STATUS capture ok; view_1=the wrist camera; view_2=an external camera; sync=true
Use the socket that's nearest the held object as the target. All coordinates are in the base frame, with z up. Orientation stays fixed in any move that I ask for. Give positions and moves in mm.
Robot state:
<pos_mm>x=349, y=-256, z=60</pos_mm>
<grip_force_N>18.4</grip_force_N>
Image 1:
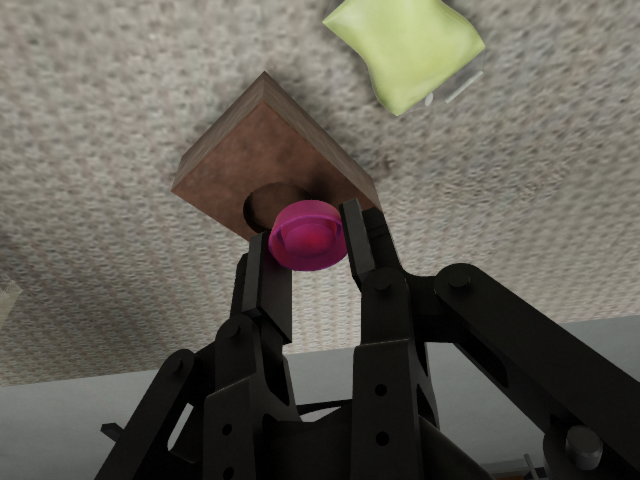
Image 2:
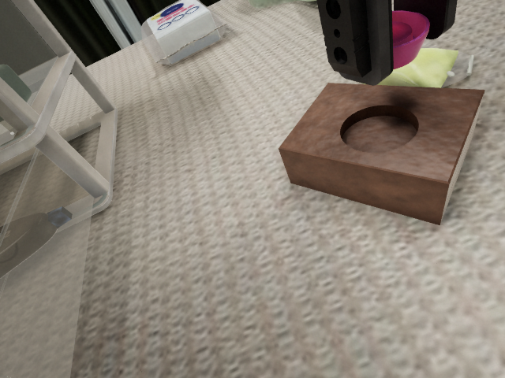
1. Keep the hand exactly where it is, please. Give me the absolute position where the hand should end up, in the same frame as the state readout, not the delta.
x=349, y=-256, z=60

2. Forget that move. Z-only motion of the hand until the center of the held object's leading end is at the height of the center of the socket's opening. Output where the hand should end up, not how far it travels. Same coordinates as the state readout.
x=349, y=-256, z=35
